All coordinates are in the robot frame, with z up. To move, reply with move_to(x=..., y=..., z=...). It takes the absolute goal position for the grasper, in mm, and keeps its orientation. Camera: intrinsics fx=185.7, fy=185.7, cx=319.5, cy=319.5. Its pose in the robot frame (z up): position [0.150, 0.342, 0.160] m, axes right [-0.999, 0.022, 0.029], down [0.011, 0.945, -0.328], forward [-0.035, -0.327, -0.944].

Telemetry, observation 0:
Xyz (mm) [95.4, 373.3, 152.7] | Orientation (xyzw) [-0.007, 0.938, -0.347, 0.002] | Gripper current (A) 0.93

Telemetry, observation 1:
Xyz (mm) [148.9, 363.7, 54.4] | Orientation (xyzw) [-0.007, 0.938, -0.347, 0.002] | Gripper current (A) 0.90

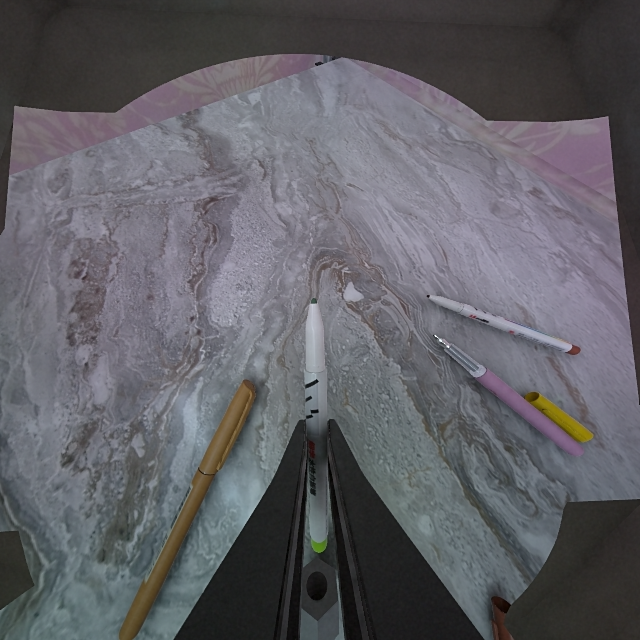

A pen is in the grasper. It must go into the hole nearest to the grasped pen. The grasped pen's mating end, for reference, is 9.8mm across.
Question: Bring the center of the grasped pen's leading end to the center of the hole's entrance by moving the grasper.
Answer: move_to(x=150.5, y=382.0, z=51.8)
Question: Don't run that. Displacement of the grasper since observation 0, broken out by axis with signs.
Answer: [53.5, -9.6, -98.3]
